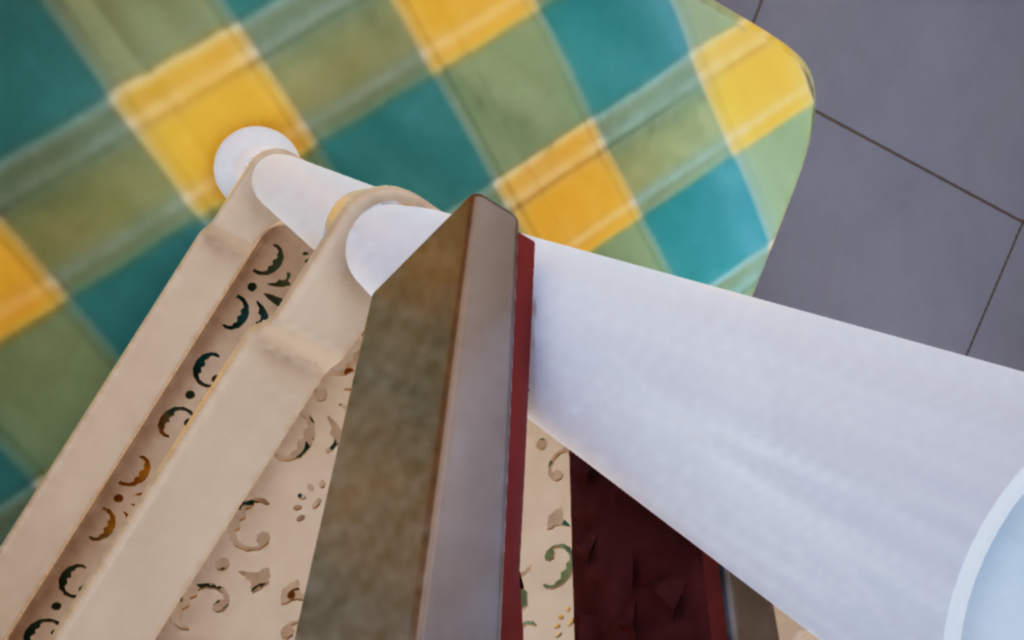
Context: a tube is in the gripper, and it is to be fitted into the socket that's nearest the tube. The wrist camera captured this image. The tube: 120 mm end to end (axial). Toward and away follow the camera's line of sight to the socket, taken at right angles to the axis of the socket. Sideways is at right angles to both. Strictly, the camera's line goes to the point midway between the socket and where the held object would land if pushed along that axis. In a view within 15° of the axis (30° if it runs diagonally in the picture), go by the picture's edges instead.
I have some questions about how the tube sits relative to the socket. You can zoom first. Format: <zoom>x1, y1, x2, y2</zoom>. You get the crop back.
<zoom>270, 150, 510, 390</zoom>
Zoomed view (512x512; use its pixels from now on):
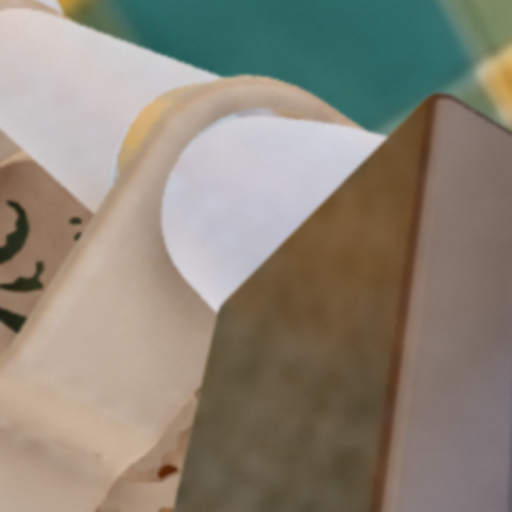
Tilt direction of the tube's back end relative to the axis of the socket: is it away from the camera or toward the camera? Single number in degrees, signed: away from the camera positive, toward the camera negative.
-1
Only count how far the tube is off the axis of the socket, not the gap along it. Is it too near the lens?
Yes
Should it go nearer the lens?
No
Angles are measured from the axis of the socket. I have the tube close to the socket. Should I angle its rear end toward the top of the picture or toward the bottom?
Bottom
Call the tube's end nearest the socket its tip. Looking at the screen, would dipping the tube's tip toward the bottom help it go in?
No
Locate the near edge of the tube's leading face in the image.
[173, 162]
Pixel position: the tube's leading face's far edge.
[336, 261]
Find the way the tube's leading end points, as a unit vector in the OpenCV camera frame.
[-0.39, -0.20, 0.90]
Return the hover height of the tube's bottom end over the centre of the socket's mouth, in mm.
4.4 mm
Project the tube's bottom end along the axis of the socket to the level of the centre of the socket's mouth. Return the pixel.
[242, 204]
